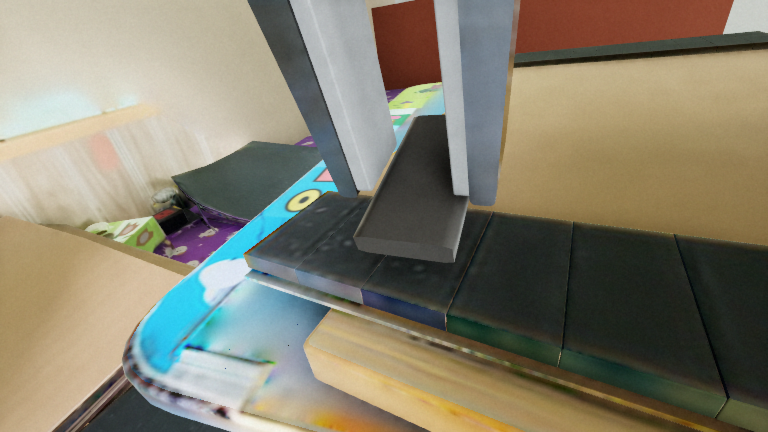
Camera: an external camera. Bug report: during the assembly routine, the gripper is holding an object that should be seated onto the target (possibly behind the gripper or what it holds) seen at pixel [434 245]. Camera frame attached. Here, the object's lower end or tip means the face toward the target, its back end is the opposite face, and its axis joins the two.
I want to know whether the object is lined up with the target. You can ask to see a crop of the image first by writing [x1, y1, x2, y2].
[270, 50, 550, 330]
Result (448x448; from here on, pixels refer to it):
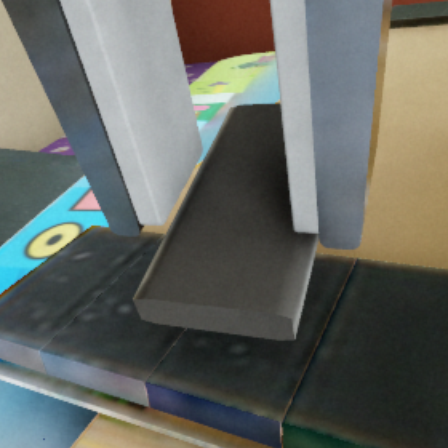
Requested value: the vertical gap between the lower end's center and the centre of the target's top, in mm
17.3 mm
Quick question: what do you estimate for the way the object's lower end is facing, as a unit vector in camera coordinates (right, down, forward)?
[0.23, 0.69, 0.68]
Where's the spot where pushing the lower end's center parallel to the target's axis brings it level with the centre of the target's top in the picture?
x=265, y=313
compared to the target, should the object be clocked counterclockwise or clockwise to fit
clockwise
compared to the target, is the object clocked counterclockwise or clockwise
counterclockwise
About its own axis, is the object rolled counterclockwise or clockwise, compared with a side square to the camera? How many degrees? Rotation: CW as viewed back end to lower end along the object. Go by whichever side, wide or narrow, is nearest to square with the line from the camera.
Clockwise, 20°
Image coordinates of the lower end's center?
x=257, y=212
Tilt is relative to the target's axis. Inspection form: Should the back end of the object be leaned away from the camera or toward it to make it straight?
The back end should be leaned 14° away from the camera.
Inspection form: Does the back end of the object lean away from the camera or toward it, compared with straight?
The back end leans 14° toward the camera.
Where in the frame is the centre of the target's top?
x=263, y=312
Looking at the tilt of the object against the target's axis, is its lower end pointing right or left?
Right
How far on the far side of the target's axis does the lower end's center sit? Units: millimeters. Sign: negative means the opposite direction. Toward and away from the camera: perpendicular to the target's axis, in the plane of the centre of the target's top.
-0.1
